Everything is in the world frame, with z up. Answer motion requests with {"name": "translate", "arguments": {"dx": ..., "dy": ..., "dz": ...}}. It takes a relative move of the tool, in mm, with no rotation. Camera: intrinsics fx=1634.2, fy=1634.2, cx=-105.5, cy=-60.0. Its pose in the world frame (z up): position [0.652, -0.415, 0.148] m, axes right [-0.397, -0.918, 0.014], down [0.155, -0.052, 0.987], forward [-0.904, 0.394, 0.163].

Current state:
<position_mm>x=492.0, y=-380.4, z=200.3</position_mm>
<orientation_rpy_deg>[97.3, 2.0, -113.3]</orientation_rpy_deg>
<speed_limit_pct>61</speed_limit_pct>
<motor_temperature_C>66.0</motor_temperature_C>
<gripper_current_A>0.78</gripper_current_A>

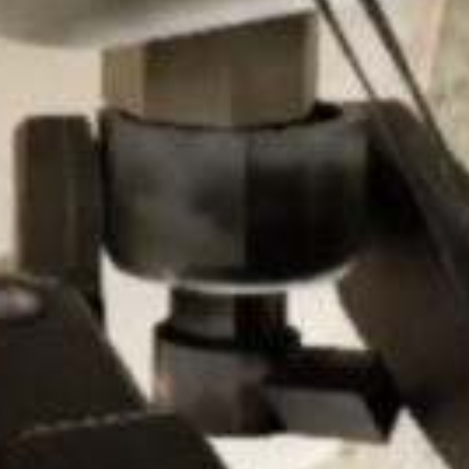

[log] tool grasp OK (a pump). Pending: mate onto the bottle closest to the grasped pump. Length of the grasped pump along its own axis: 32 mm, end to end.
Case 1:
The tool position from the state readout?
x=492.0, y=-380.4, z=200.3
